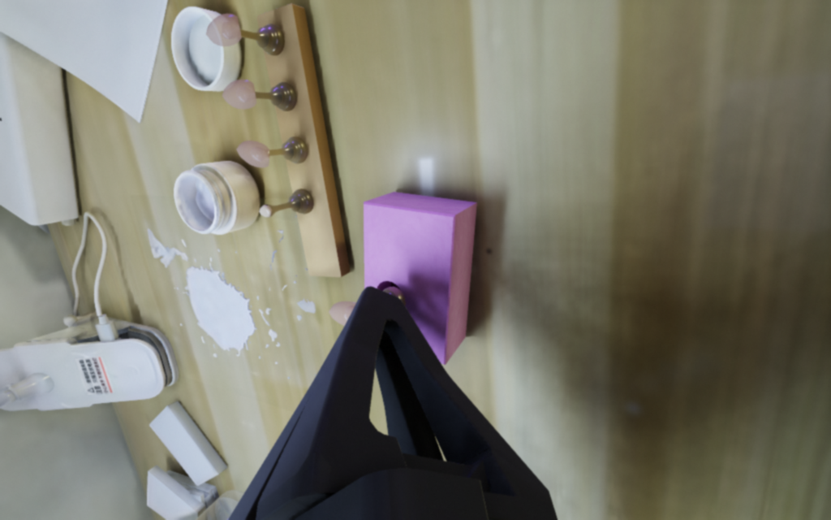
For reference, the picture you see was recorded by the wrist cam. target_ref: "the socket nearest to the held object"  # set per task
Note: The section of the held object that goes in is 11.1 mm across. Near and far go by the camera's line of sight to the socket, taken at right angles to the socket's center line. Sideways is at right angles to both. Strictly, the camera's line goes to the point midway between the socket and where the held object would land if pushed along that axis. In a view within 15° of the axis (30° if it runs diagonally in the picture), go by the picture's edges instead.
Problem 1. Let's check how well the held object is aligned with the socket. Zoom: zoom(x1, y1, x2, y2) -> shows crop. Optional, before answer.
zoom(310, 230, 440, 360)
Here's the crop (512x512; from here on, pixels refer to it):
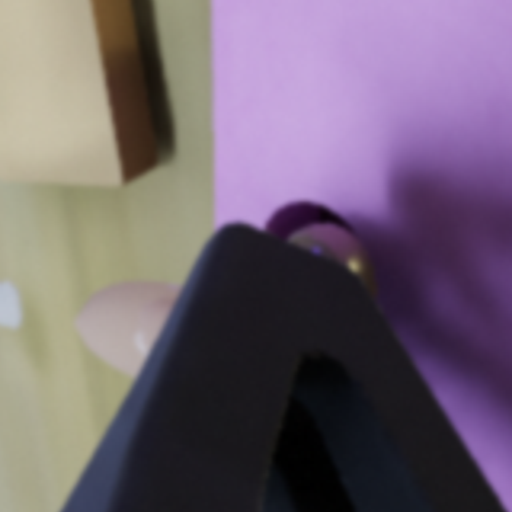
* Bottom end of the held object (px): (332,280)
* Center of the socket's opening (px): (313,257)
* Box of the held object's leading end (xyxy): [287, 223, 379, 337]
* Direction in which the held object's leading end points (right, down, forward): [0.58, -0.10, 0.81]
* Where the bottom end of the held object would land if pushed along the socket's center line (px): (346,269)
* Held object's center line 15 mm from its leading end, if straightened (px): (250,346)
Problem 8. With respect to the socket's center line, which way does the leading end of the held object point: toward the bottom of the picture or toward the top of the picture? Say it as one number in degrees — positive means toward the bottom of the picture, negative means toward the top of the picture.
14.0
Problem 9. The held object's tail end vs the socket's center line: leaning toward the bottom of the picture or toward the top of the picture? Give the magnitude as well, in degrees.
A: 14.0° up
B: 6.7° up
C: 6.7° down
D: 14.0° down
A
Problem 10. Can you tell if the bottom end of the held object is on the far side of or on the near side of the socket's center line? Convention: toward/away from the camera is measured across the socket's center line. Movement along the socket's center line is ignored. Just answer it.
Near side
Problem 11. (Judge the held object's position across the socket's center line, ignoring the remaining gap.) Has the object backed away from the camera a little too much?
No
